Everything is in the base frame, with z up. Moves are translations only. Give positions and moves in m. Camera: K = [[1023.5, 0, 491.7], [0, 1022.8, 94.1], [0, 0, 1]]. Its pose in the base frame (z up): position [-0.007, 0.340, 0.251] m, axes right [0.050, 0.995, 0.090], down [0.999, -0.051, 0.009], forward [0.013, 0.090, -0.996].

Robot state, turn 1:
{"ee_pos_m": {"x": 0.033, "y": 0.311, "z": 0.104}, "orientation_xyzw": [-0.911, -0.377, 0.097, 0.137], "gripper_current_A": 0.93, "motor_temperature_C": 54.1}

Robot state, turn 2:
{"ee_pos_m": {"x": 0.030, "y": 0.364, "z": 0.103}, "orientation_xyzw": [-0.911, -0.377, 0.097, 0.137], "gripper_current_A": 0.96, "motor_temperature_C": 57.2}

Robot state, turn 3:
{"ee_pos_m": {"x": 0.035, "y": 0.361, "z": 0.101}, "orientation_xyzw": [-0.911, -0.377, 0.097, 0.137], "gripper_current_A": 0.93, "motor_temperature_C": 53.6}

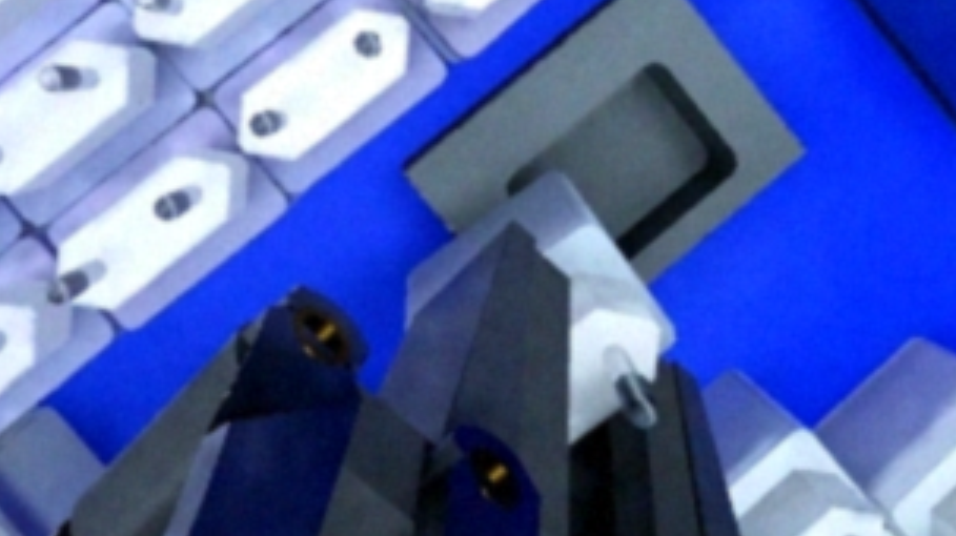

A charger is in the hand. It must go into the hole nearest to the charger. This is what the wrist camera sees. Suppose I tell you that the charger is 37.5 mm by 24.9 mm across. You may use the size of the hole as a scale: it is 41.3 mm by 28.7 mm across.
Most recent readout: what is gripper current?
0.93 A
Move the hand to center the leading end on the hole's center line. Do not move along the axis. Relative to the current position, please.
{"x": -0.017, "y": 0.023, "z": 0.000}
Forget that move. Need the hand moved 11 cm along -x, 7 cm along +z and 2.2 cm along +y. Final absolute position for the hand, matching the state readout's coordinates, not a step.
{"x": -0.075, "y": 0.383, "z": 0.171}
